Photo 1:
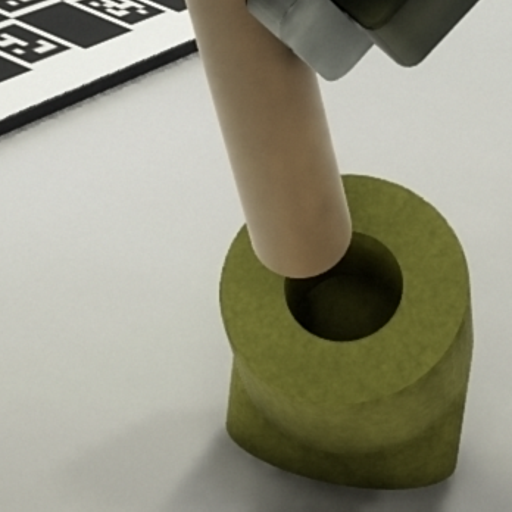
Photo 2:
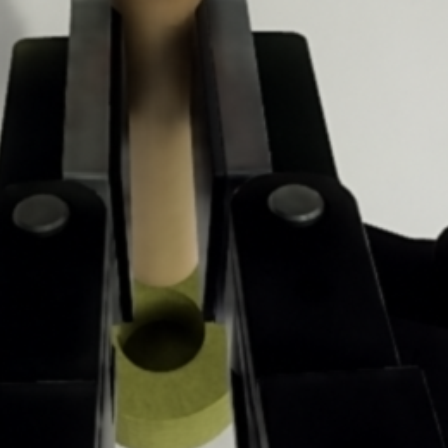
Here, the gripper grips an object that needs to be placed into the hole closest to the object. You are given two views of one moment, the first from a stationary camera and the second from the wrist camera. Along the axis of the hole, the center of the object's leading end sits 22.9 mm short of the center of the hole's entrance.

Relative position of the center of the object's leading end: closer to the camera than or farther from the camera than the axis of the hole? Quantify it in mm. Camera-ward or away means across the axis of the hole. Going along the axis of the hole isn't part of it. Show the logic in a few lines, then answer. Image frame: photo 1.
Photo 1: leading end at [301, 230], hole at [343, 285]
Photo 2: leading end at [160, 251], hole at [160, 329]
Let g be the gap along the axis, d the offset away from photo 1's camera, and s the offset to the right in photo 1
s ≈ -4.0 mm
In photo 1 it looks 7.7 mm out along the axis: 0.4 g + 0.91 d + 0.02 s = 7.7
In photo 2 it looks 12.8 mm out along the axis: 0.39 g - 0.49 d - 0.78 s = 12.8
Solving: g = 22.9 mm, d = -1.5 mm
Final answer: Closer, 1.5 mm
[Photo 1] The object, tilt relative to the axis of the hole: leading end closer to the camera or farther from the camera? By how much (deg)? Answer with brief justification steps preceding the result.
Leading end at [301, 230]
50 mm back along its center line: [250, 30]
If it were straight, that would be at [256, 32]
The difference has a component of 3.2 px farther from the camera
At about 8.01 px/mm, that's 3.2 / 8.01 = 0.4 mm
Its tail end leans asin(0.4 / 50) = 0° that way
Final answer: 0 degrees
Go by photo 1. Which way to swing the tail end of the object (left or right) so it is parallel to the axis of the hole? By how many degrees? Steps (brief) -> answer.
Leading end at [301, 230]
50 mm back along its center line: [250, 30]
If it were straight, that would be at [256, 32]
The difference has a component of 5.9 px left
At about 9.35 px/mm, that's 5.9 / 9.35 = 0.6 mm
Its tail end leans asin(0.6 / 50) = 1° that way, so its leading end points right
Final answer: Right, 1 degree
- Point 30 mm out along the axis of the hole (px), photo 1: [324, 188]
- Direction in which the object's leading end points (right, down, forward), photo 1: [0.13, 0.54, 0.83]
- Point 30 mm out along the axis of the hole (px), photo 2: [156, 255]
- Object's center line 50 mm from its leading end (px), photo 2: [157, 78]
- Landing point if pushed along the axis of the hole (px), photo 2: [163, 307]
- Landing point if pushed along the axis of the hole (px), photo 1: [317, 302]
